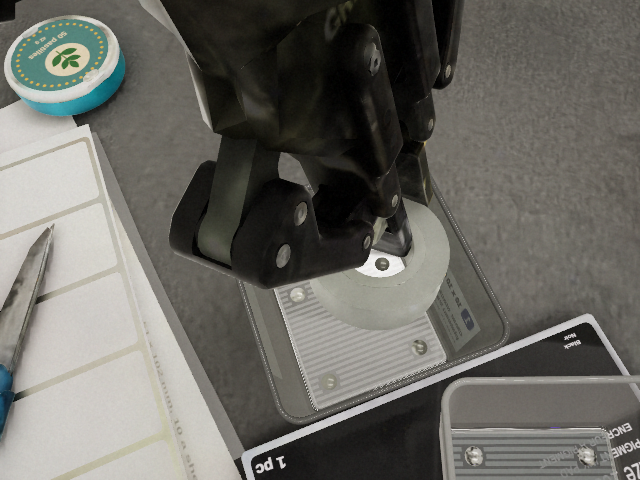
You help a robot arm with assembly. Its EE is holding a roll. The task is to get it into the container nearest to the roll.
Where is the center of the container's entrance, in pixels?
(357, 273)
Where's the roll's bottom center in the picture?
(374, 268)
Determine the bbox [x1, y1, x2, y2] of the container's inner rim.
[220, 150, 513, 424]
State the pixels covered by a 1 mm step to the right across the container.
2.4
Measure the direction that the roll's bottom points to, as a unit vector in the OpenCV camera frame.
[0.01, 0.52, 0.86]
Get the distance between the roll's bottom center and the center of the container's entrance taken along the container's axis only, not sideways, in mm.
9
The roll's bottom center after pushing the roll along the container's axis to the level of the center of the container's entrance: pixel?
(373, 276)
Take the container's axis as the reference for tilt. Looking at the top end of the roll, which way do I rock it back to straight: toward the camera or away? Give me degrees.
Toward the camera, 7.0°
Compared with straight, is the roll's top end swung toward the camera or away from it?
The top end is swung away from the camera.
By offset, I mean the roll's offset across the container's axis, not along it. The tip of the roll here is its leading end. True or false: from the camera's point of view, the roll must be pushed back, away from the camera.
True
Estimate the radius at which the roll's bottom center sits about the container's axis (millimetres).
7
